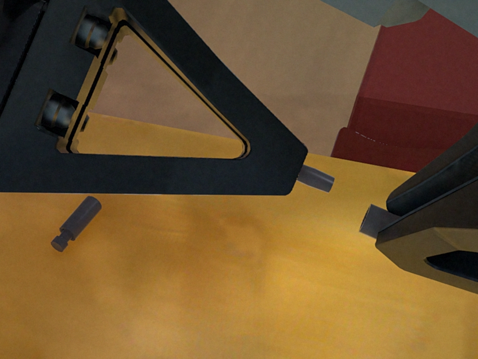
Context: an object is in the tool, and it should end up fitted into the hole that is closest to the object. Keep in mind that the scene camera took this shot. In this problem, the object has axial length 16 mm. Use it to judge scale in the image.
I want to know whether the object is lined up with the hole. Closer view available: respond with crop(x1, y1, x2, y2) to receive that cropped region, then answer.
crop(260, 110, 410, 260)
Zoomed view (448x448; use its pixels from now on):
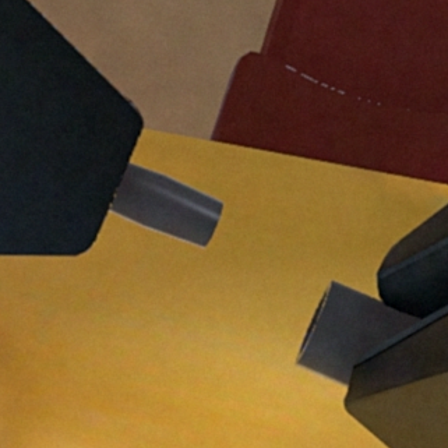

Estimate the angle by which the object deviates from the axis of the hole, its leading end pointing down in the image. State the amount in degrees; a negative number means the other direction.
-2

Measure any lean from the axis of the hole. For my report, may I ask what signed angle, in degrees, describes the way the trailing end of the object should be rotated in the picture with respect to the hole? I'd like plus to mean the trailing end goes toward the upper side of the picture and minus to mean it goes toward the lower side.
+2°

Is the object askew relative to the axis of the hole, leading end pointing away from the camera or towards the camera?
Away

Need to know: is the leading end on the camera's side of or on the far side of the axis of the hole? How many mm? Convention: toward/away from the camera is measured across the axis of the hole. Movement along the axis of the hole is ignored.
Hard to tell from this view: probably between 9.0 mm to the camera's side and 2.0 mm to the far side. I'd look again from closer, or from another side.
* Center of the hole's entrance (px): (313, 323)
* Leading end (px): (213, 224)
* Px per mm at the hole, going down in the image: 10.9
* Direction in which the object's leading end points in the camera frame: [0.93, 0.37, 0.04]
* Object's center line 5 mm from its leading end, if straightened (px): (163, 203)
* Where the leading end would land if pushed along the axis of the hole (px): (334, 277)
